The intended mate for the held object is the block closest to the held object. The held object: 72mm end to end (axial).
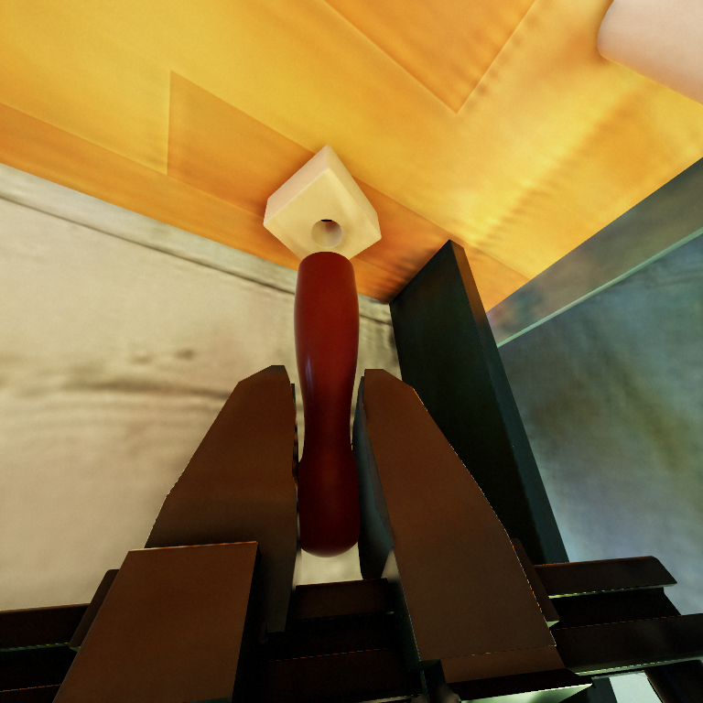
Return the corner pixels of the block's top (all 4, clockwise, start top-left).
(261, 225), (329, 166), (382, 239), (320, 278)
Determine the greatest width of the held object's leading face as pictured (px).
57 px
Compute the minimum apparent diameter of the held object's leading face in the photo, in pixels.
39 px
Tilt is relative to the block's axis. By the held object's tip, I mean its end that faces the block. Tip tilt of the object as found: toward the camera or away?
As found, the tip is tilted 8° toward the camera.
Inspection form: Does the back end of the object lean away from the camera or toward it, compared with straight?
The back end leans 8° away from the camera.
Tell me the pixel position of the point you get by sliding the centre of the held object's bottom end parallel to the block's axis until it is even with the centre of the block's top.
(325, 231)
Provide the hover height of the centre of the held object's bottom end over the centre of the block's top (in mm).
20.5 mm
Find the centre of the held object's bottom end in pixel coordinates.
(326, 271)
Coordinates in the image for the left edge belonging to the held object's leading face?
(297, 271)
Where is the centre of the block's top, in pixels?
(324, 232)
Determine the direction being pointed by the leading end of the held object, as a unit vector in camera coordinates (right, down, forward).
[-0.04, -0.90, 0.43]
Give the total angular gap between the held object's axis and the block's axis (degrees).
8°
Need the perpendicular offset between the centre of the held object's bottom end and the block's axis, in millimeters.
0.7 mm
